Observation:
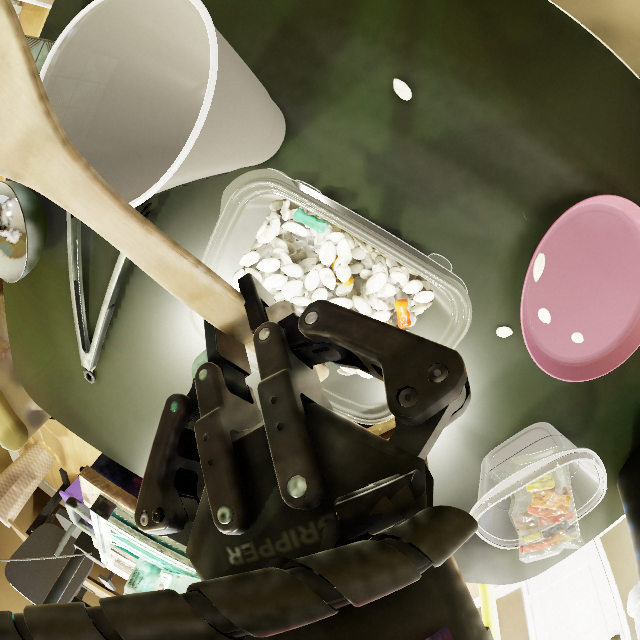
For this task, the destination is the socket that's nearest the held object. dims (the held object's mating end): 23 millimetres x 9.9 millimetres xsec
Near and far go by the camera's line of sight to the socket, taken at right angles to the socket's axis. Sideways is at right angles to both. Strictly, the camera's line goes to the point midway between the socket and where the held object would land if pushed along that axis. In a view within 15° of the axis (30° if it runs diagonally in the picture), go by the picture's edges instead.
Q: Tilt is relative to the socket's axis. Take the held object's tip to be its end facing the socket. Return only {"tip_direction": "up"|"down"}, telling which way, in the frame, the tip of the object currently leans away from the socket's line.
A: {"tip_direction": "up"}
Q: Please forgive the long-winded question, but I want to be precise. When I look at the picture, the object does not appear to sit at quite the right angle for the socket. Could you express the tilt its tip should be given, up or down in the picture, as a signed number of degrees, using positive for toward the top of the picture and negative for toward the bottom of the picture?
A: -3°
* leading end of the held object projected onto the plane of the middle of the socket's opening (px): (380, 430)
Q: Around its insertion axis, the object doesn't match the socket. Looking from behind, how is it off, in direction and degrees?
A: Counter-clockwise by 12°
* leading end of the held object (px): (318, 377)
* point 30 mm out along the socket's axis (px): (369, 421)
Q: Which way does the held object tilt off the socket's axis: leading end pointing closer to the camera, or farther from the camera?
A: farther
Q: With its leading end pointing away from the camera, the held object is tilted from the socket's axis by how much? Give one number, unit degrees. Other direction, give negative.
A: 23
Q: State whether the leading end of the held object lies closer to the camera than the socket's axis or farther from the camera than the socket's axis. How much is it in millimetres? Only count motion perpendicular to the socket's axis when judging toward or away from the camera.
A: farther, 4.7 mm
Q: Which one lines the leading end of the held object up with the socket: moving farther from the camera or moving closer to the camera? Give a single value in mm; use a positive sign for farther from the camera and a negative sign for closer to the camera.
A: -4.7
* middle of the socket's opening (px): (383, 433)
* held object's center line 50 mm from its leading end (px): (289, 357)
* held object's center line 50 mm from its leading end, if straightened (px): (274, 338)
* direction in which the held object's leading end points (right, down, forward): [0.34, 0.38, 0.86]
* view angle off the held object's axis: 24°
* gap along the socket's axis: 106.6 mm
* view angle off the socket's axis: 33°
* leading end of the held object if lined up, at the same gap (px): (321, 380)
